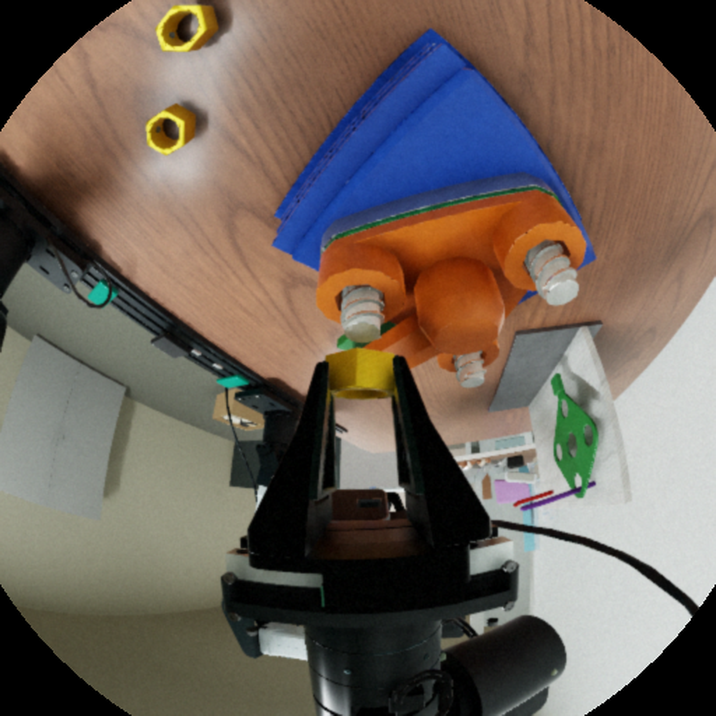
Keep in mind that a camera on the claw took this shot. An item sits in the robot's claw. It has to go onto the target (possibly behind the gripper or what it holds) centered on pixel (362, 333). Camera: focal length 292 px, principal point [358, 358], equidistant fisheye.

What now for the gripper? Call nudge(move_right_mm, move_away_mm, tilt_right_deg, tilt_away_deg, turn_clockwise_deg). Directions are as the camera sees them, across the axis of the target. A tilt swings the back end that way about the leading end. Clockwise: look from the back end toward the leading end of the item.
nudge(0.3, -7.9, 0, -12, 0)

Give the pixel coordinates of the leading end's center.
[361, 359]

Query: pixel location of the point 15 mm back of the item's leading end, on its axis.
[361, 392]

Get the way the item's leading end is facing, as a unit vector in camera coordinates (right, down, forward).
[0.01, -0.95, 0.30]

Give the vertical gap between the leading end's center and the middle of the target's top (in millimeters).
9 mm

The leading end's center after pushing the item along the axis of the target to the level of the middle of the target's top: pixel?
[361, 343]

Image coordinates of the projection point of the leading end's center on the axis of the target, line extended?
[362, 350]
